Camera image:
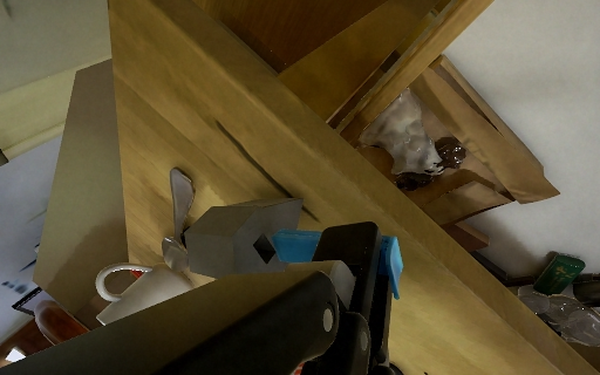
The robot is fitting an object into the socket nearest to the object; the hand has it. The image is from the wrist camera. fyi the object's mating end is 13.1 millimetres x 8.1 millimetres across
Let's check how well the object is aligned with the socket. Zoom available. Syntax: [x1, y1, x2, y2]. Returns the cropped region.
[210, 180, 330, 300]
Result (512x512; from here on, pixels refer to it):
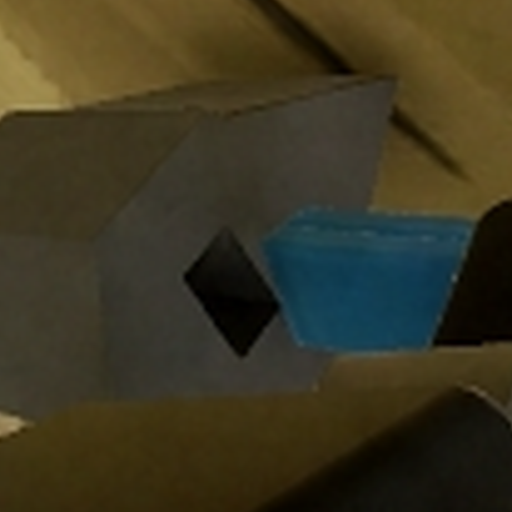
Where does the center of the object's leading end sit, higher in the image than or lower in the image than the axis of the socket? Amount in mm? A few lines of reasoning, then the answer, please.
Leading end at [298, 274], socket at [233, 292]
Gap along the axis ≈ 10.3 mm
Pushed straight in, it lands at [235, 268]
Its miss has a component of 24.2 px toward the top of the picture
Scale that way ≈ 8.86 px/mm
Offset = 24.2 / 8.86 = 2.7 mm
Final answer: 2.7 mm higher
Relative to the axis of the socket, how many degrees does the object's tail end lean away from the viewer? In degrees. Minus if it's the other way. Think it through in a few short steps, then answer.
If it were straight, the object would be seen about 46° from end-on
It's seen about 46° from end-on
Its tail end leans 46 - 46 = 0°
Final answer: 0
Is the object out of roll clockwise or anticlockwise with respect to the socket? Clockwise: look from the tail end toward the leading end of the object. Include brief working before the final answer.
Across its leading end, its midline runs from [280, 222] to [316, 325]
Matched to the socket, that would run from [271, 231] to [324, 316]
So it's rolled about 14° clockwise
Final answer: clockwise
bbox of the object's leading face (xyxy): [255, 204, 338, 346]
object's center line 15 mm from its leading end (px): [401, 286]
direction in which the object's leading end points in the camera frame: [-0.76, 0.04, 0.65]
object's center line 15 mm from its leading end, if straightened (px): [401, 285]
